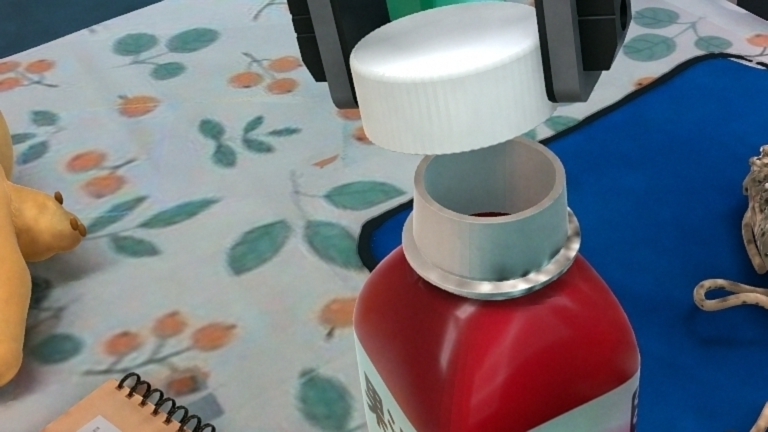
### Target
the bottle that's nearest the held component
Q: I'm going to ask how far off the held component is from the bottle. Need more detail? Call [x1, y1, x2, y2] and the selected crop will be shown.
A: [230, 0, 620, 390]
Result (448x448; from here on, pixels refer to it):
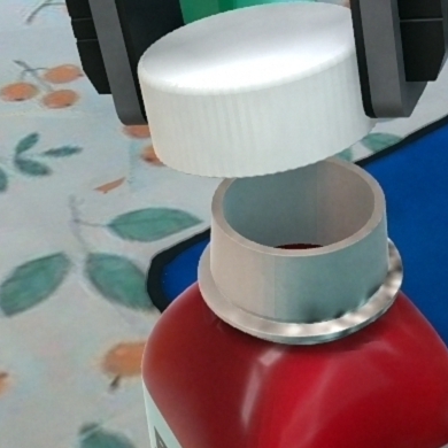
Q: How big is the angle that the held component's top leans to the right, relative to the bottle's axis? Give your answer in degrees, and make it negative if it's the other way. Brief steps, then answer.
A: Bottom at (266, 127)
10 mm back along its center line: (256, 75)
If it were straight, that would be at (264, 79)
The difference has a component of 7.7 px to the left
At about 5.75 px/mm, that's 7.7 / 5.75 = 1.3 mm
Its top leans asin(1.3 / 10) = 7° that way, so its bottom points to the right
=> -7
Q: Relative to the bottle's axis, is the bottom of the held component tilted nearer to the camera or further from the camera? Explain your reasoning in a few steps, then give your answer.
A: Bottom at (266, 127)
10 mm back along its center line: (256, 75)
If it were straight, that would be at (264, 79)
The difference has a component of 5.5 px further from the camera
At about 3.03 px/mm, that's 5.5 / 3.03 = 1.8 mm
Its top leans asin(1.8 / 10) = 10° that way, so its bottom points nearer to the camera
=> Nearer
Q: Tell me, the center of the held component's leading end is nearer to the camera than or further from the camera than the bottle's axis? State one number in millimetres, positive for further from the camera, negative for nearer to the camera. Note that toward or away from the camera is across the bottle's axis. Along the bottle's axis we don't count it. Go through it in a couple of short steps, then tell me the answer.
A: Bottom at (266, 127), bottle at (297, 200)
Gap along the axis ≈ 19.5 mm
Pushed straight on, it lands at (269, 213)
Its miss has a component of 12.1 px nearer to the camera
Scale that way ≈ 3.21 px/mm
Offset = 12.1 / 3.21 = 3.8 mm
=> -3.8
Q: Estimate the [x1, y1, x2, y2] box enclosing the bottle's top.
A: [211, 150, 384, 255]
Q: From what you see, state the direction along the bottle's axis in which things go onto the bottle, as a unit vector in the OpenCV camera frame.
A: [0.07, 0.77, 0.63]
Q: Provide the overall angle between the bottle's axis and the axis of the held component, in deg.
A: 13°
